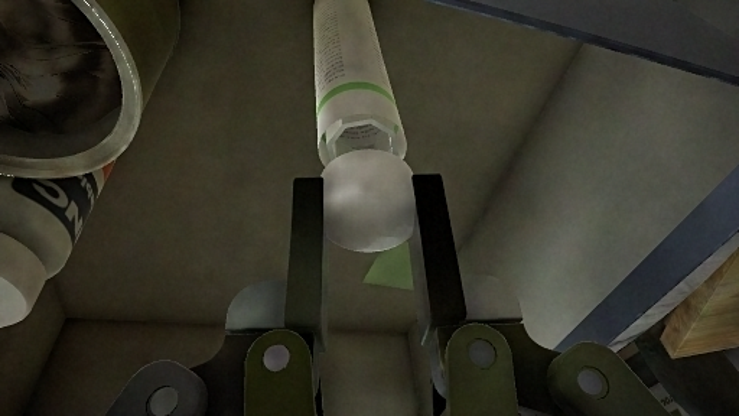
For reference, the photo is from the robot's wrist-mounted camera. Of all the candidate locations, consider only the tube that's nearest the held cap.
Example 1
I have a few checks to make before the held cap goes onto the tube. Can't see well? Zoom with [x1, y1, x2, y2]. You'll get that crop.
[300, 50, 470, 220]
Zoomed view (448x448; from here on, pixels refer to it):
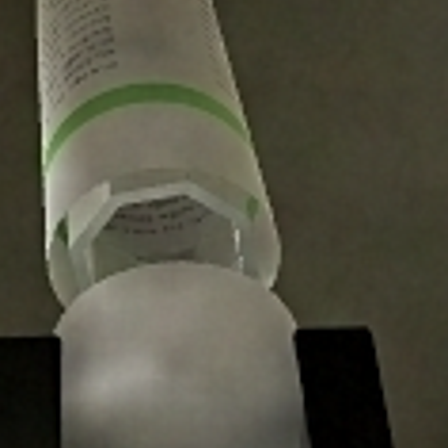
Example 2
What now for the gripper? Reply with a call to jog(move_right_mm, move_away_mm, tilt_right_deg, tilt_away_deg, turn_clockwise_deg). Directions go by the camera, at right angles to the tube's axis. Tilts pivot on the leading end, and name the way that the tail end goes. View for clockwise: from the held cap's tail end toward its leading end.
jog(0.2, -4.4, 2, 0, 0)
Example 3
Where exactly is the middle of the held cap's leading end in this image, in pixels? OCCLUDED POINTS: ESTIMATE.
x=175, y=356
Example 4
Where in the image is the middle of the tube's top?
x=164, y=262
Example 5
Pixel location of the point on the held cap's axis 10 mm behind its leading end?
x=182, y=429
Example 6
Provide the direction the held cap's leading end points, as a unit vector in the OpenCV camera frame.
[-0.07, -0.71, 0.70]
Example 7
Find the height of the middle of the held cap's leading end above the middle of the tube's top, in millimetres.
9.2 mm
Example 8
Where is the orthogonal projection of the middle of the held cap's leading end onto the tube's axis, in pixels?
x=173, y=322
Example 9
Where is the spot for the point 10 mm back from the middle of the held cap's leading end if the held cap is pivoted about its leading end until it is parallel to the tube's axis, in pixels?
x=185, y=428
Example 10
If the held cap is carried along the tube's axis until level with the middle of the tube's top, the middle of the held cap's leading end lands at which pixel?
x=167, y=296
